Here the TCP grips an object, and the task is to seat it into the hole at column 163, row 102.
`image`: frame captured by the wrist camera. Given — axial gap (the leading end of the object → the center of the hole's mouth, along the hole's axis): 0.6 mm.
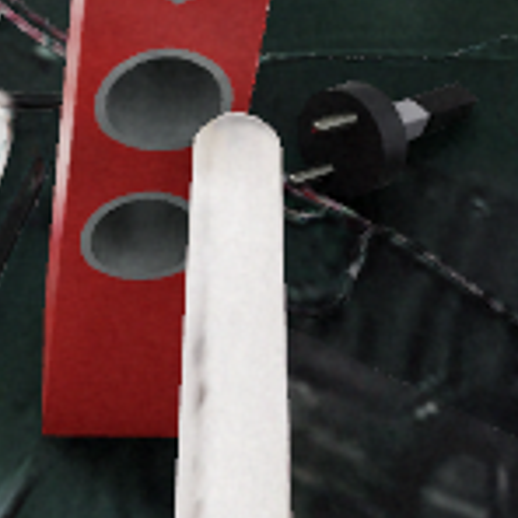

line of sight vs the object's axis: 45°
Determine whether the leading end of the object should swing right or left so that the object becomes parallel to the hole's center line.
left
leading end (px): [236, 136]
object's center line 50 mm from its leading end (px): [236, 361]
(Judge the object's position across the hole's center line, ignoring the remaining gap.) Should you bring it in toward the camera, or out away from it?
In toward the camera
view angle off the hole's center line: 42°
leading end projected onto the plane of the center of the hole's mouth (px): [236, 134]
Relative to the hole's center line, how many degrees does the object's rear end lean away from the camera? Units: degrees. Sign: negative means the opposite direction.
1
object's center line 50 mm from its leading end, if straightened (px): [273, 356]
